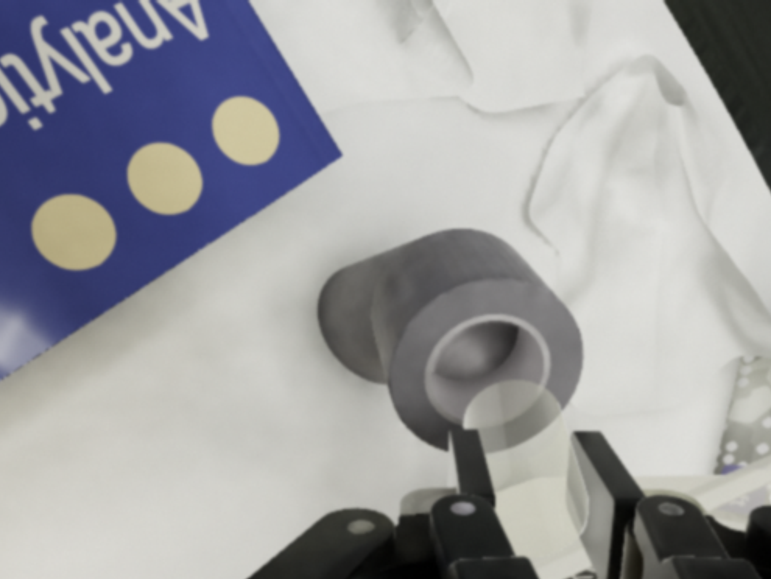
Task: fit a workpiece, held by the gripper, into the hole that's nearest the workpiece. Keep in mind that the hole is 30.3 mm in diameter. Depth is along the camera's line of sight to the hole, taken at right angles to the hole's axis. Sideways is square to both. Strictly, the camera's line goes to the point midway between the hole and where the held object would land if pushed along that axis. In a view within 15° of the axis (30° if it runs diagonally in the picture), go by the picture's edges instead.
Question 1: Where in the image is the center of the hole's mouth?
(488, 373)
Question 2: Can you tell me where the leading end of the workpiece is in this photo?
(512, 422)
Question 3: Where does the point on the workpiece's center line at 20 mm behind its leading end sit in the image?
(523, 468)
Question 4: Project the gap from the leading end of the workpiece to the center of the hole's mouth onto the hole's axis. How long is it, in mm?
3.4 mm
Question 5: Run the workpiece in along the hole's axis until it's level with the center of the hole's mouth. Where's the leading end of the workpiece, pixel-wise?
(509, 415)
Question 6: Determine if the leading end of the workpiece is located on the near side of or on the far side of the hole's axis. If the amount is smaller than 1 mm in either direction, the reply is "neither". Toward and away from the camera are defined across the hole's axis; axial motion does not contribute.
far side
